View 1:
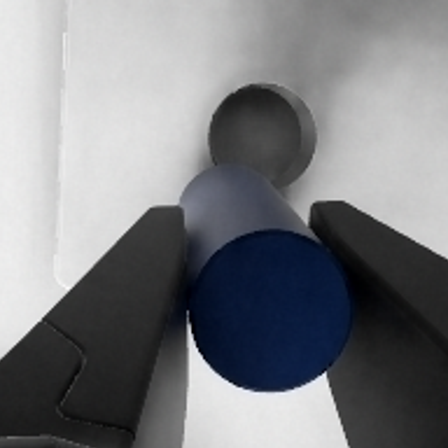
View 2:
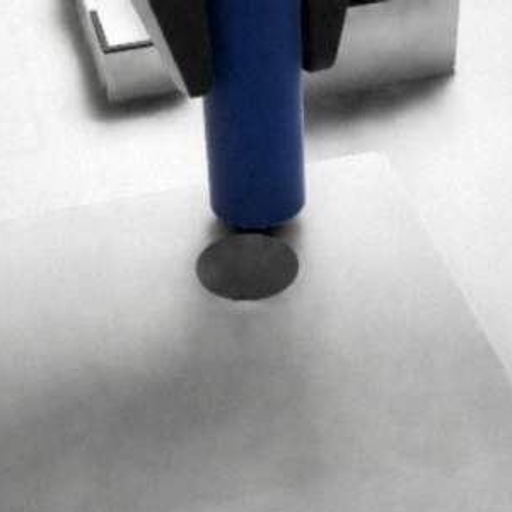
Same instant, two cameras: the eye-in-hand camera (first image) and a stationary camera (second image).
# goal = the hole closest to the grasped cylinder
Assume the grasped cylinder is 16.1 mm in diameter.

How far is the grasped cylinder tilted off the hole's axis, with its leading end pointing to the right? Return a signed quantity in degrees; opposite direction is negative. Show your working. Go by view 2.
Leading end at [257, 202]
30 mm back along its center line: [249, 42]
If it were straight, that would be at [253, 49]
The difference has a component of 4.0 px to the left
At about 6.43 px/mm, that's 4.0 / 6.43 = 0.6 mm
Its rear end leans asin(0.6 / 30) = 1° that way, so its leading end points to the right
Final answer: +1
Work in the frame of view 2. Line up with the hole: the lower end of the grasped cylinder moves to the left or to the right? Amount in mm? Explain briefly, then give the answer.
Leading end at [257, 202], hole at [247, 266]
Gap along the axis ≈ 2.9 mm
Pushed straight in, it lands at [258, 215]
Its miss has a component of 12.9 px to the right
Scale that way ≈ 5.98 px/mm
Offset = 12.9 / 5.98 = 2.2 mm
Final answer: left, 2.2 mm
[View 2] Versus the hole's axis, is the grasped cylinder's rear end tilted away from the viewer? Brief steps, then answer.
Leading end at [257, 202]
30 mm back along its center line: [249, 42]
If it were straight, that would be at [253, 49]
The difference has a component of 8.1 px away from the viewer
At about 3.47 px/mm, that's 8.1 / 3.47 = 2.3 mm
Its rear end leans asin(2.3 / 30) = 4° that way, so its leading end points toward the viewer
Final answer: yes
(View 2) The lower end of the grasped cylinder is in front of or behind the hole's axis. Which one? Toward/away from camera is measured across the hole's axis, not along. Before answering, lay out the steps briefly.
Leading end at [257, 202], hole at [247, 266]
Gap along the axis ≈ 2.9 mm
Pushed straight in, it lands at [258, 215]
Its miss has a component of 49.7 px away from the viewer
Scale that way ≈ 3.81 px/mm
Offset = 49.7 / 3.81 = 13.0 mm
Final answer: behind
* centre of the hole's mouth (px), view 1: [263, 136]
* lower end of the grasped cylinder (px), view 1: [229, 216]
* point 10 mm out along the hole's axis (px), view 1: [271, 138]
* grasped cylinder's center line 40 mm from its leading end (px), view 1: [260, 286]
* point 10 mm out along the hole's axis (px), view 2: [245, 218]
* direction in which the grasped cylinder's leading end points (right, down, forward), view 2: [0.08, 0.78, 0.63]
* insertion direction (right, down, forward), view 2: [0.06, 0.73, 0.69]
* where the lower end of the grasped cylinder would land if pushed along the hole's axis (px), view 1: [227, 214]
